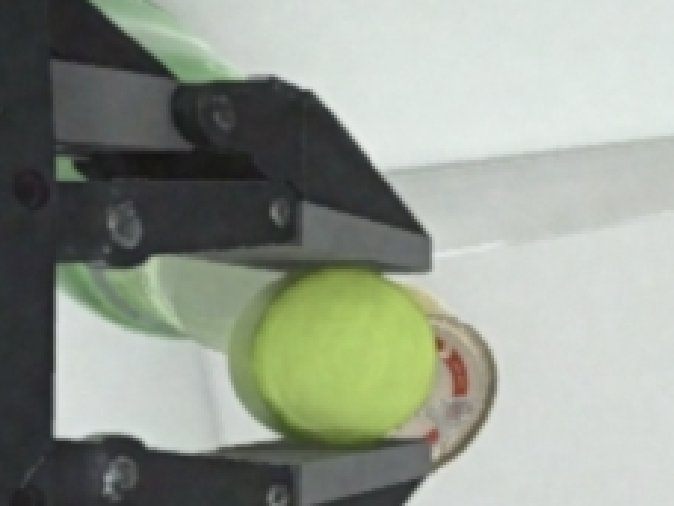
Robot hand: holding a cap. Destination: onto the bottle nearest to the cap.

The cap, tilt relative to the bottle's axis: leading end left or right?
Left

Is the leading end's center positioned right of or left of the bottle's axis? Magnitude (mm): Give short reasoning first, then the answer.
Leading end at (324, 356), bottle at (253, 295)
Gap along the axis ≈ 26.8 mm
Pushed straight on, it lands at (274, 295)
Its miss has a component of 19.9 px right
Scale that way ≈ 5.91 px/mm
Offset = 19.9 / 5.91 = 3.4 mm
So: 3.4 mm right

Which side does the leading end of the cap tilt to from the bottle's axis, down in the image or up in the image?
Down

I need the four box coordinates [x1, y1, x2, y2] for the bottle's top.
[172, 231, 326, 356]

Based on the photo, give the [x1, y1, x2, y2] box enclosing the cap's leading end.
[226, 269, 409, 443]
